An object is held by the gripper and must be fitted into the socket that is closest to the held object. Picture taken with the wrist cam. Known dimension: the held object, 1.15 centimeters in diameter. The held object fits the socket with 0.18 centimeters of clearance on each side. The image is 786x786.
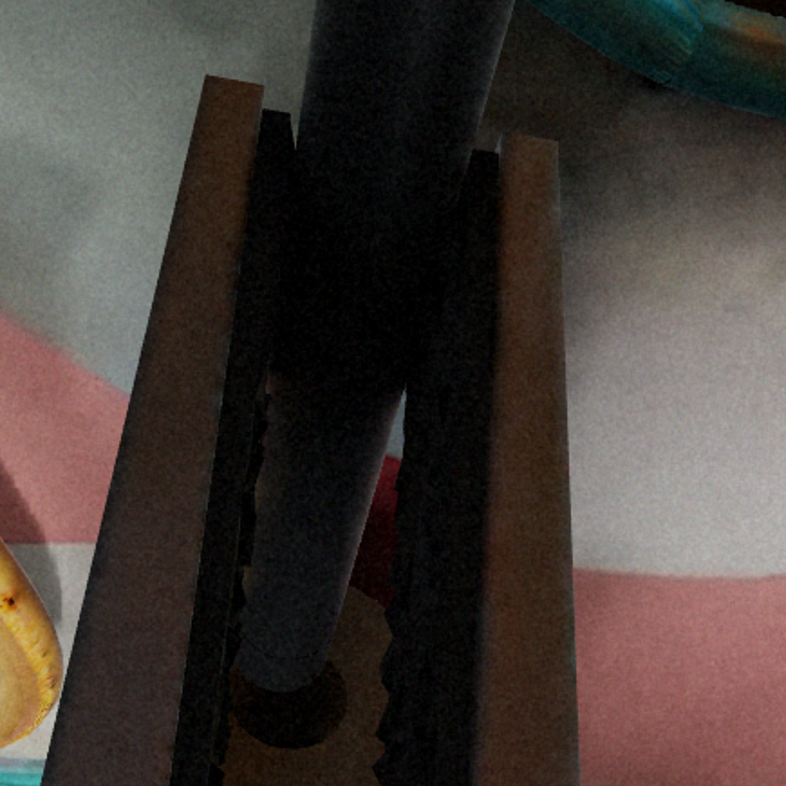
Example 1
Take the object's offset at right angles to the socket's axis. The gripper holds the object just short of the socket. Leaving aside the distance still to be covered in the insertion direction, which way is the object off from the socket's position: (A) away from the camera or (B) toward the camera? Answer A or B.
A
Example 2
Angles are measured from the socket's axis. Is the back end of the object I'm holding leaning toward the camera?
Yes.
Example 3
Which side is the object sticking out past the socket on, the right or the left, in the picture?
left
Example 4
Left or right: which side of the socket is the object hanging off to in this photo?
left
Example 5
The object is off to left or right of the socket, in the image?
Left
